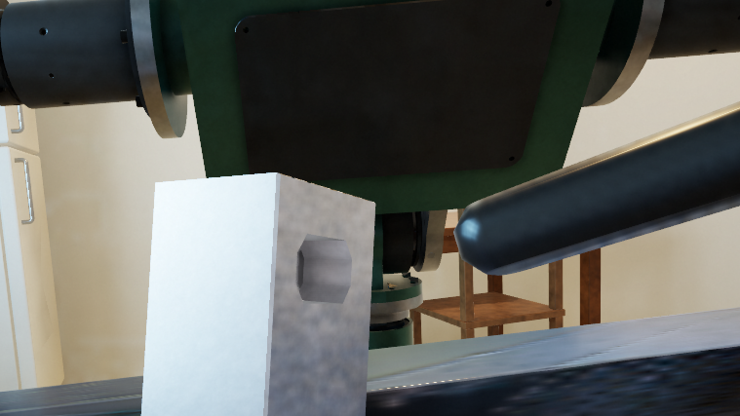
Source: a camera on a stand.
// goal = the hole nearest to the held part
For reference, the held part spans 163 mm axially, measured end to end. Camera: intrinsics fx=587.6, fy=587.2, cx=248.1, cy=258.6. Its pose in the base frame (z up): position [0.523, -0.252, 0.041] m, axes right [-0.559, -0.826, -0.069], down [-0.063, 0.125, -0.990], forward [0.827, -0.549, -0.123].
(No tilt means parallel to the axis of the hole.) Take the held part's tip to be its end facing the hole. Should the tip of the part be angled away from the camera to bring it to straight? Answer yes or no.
no
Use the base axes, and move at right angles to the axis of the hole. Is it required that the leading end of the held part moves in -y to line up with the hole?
No
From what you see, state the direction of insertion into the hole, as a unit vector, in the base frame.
[0.95, 0.30, 0.00]
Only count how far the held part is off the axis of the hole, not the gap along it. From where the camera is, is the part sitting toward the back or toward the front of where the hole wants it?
back
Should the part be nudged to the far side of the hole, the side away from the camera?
No
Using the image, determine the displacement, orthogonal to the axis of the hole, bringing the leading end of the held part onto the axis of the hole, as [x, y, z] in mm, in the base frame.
[-1.2, 3.9, -3.8]
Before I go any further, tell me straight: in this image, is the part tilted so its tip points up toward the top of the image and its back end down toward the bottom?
No
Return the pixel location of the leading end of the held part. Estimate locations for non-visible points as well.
(466, 248)
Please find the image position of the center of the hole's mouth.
(325, 270)
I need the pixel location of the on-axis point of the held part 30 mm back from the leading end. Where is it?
(685, 174)
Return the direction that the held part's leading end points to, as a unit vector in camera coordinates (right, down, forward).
[-0.73, 0.31, 0.61]
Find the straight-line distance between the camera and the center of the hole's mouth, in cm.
10.8 cm
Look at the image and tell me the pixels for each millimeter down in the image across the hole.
5.5
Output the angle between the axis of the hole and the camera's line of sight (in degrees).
59 degrees
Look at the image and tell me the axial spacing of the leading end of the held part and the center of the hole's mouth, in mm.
24.2 mm
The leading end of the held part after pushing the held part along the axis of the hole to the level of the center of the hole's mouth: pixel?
(336, 247)
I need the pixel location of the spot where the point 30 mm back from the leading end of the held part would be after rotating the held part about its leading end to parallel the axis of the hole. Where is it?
(700, 251)
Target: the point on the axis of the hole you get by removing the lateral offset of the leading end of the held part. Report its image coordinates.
(458, 275)
